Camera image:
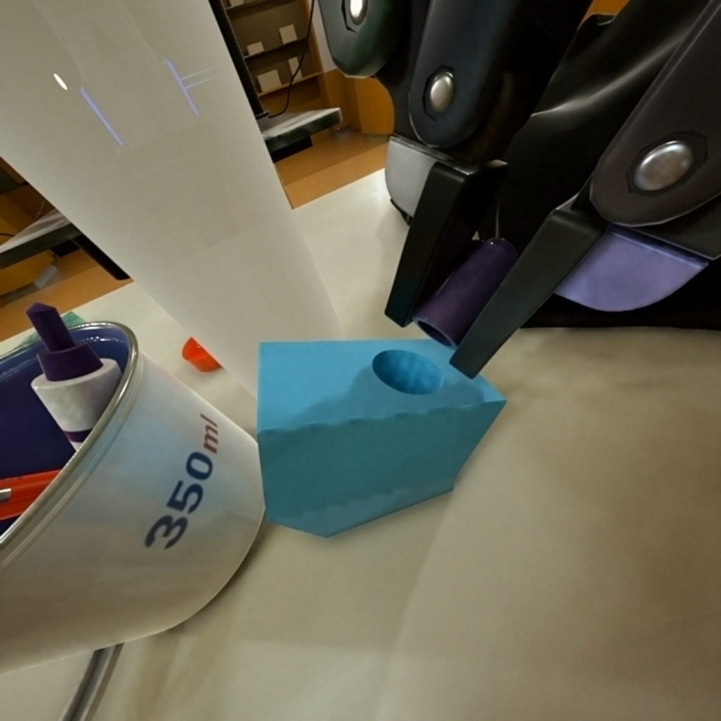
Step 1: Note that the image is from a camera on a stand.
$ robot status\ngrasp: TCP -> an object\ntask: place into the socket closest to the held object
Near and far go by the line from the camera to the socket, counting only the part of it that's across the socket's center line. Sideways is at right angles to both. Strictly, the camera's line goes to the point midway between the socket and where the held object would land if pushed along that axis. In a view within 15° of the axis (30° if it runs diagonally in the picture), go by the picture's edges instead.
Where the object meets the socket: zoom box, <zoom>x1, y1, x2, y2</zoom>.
<zoom>330, 150, 610, 430</zoom>
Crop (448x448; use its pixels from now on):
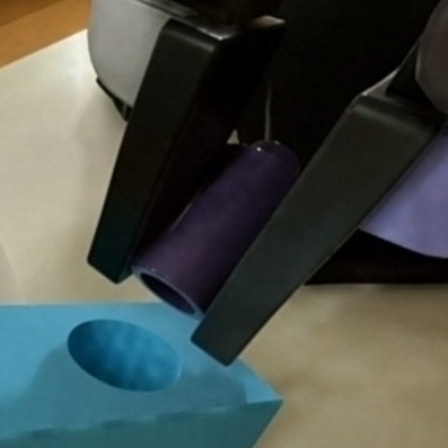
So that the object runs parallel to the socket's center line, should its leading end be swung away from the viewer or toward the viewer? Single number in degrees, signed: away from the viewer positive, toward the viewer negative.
37
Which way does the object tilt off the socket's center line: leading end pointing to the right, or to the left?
Left
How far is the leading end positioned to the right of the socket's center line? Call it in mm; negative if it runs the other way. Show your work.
Leading end at (166, 293), socket at (124, 351)
Gap along the axis ≈ 13.2 mm
Pushed straight in, it lands at (143, 355)
Its miss has a component of 19.8 px to the right
Scale that way ≈ 5.48 px/mm
Offset = 19.8 / 5.48 = 3.6 mm
=> 3.6
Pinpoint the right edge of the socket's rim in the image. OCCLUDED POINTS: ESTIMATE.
(181, 371)
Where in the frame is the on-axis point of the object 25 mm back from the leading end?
(261, 175)
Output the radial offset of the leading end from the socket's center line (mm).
3.7 mm
